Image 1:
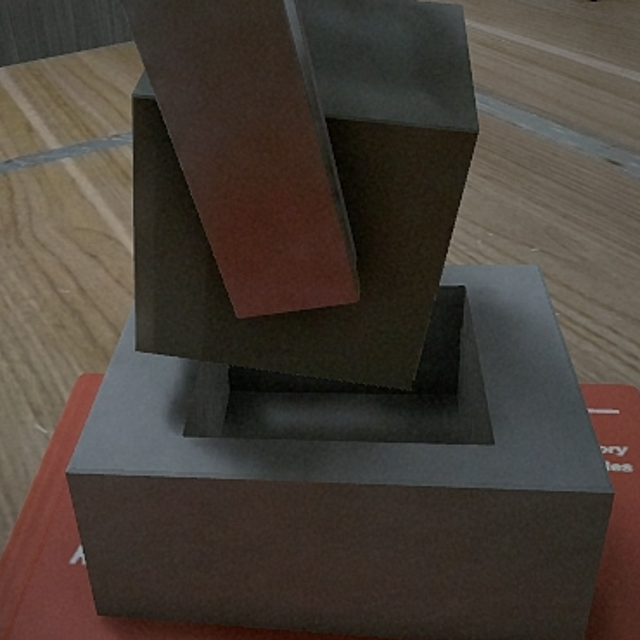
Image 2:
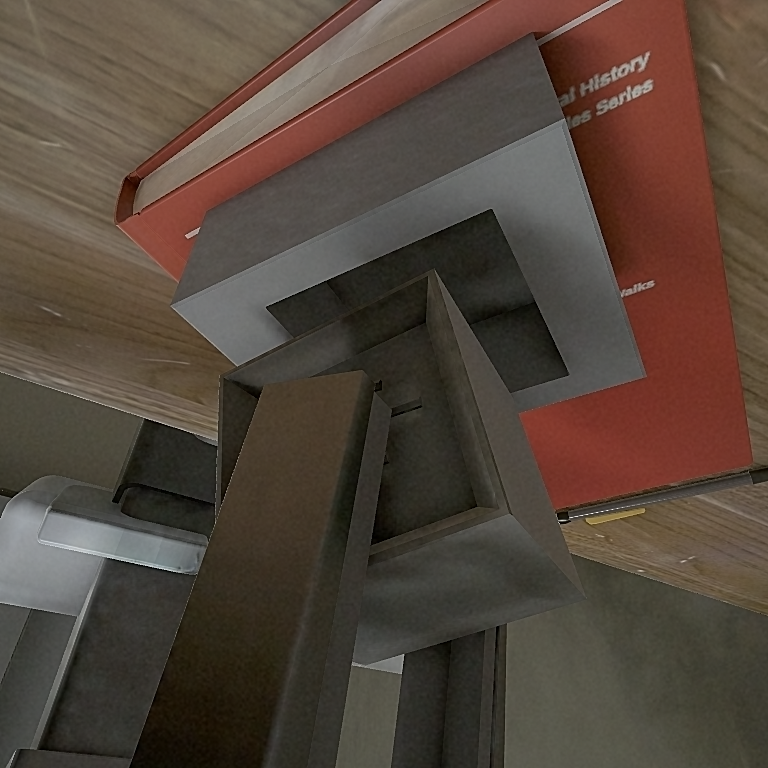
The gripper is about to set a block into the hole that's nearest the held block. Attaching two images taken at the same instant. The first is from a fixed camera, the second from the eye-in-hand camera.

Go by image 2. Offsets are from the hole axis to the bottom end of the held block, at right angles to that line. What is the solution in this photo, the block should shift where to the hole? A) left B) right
B
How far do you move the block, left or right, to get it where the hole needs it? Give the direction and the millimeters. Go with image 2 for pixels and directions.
11.9 mm right
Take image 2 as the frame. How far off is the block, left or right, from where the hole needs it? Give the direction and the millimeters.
11.9 mm left
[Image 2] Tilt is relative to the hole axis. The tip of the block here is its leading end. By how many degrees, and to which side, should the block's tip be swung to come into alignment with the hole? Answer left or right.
10 degrees, right
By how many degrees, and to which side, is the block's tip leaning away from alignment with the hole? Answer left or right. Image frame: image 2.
10 degrees, left
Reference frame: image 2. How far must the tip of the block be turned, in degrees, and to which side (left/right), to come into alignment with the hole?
10 degrees, right
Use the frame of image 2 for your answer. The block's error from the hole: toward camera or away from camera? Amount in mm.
Away from camera, 1.4 mm.
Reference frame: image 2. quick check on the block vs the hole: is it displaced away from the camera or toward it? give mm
away from the camera, 1.4 mm
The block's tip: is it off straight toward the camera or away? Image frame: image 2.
Toward, by 2°.
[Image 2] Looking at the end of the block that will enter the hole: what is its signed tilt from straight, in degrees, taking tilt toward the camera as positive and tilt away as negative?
2°
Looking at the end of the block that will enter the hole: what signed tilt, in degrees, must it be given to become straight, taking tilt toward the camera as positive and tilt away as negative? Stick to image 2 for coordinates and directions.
-2°
